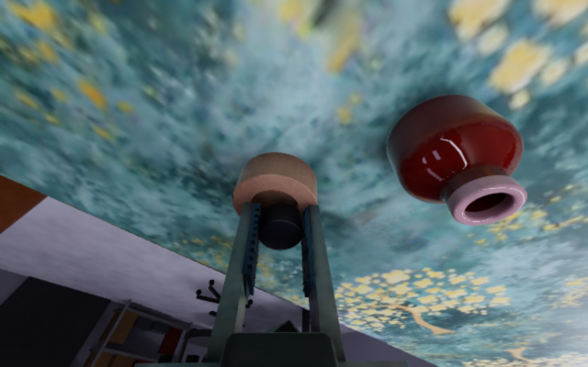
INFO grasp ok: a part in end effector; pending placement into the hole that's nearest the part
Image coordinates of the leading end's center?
[280, 218]
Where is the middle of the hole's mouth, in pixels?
[274, 207]
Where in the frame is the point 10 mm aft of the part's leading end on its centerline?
[280, 231]
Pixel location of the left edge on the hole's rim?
[250, 204]
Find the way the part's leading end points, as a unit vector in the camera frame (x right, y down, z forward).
[-0.03, -0.57, 0.82]
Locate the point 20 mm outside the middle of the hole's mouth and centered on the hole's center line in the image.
[269, 236]
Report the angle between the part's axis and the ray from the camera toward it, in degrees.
44
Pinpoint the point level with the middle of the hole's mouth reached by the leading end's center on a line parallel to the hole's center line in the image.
[281, 214]
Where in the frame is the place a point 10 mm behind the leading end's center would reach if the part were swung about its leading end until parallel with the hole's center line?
[279, 232]
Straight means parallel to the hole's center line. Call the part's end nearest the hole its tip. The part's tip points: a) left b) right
a
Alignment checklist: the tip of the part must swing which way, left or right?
right
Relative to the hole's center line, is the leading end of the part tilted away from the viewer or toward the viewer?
Away
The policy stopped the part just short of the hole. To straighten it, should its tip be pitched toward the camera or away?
Its tip should be pitched toward the camera.
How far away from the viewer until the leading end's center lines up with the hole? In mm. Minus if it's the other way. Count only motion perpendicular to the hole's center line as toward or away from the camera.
-5.8
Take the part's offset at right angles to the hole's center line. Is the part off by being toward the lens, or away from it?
Away from the lens, 5.8 mm.
